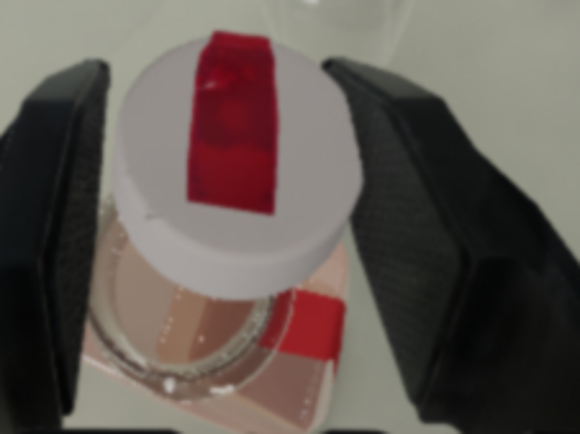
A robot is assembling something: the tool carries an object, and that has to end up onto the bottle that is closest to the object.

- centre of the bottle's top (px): (171, 259)
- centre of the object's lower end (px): (231, 172)
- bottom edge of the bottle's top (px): (170, 378)
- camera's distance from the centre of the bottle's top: 11.4 cm
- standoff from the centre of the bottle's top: 10 mm
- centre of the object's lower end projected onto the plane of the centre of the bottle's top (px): (239, 190)

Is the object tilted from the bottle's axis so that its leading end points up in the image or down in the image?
down

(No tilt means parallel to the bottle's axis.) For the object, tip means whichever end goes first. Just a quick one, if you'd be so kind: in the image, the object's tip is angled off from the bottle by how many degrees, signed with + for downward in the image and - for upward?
+4.9°

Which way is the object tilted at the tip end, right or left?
Left

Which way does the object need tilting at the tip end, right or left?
Right

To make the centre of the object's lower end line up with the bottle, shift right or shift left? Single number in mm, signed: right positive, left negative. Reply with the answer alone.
-13

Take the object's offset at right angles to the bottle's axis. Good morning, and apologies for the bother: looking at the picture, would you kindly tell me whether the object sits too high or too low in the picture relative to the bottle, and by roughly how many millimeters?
Too high, by 11 mm

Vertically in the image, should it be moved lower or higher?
Lower
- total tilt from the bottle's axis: 15.1°
